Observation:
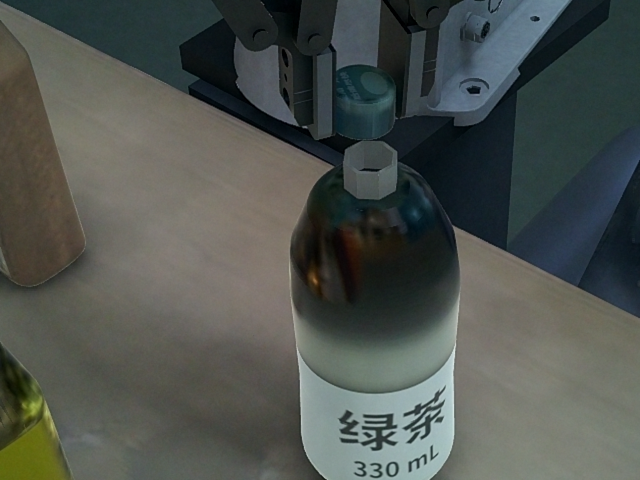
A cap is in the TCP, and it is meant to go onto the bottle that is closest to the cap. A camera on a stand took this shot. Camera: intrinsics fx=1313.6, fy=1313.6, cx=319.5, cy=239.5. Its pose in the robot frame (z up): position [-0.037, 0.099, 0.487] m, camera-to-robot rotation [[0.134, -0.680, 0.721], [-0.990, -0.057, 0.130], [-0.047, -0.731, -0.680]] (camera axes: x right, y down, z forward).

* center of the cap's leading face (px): (360, 119)
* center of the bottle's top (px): (370, 157)
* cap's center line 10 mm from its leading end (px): (361, 96)
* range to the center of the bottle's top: 46.7 cm
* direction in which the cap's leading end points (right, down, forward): [-0.01, 0.74, 0.67]
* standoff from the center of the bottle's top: 17.7 mm
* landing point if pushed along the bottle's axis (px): (362, 159)
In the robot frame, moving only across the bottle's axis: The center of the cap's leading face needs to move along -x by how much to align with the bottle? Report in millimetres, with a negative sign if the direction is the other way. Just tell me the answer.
-1.5
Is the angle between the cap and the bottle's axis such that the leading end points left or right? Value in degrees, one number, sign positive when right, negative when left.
-3
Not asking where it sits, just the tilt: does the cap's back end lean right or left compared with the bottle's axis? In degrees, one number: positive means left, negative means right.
-3
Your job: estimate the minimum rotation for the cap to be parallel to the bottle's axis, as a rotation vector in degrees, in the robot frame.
[-3, -1, 0]
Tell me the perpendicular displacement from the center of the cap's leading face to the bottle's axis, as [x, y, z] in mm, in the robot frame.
[1.5, -2.7, 0.0]
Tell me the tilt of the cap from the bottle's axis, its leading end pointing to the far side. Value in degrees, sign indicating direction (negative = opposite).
-1
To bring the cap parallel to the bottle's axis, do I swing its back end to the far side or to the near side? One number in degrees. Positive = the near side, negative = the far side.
1
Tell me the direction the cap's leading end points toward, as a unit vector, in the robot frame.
[-0.02, 0.05, -1.00]
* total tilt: 3°
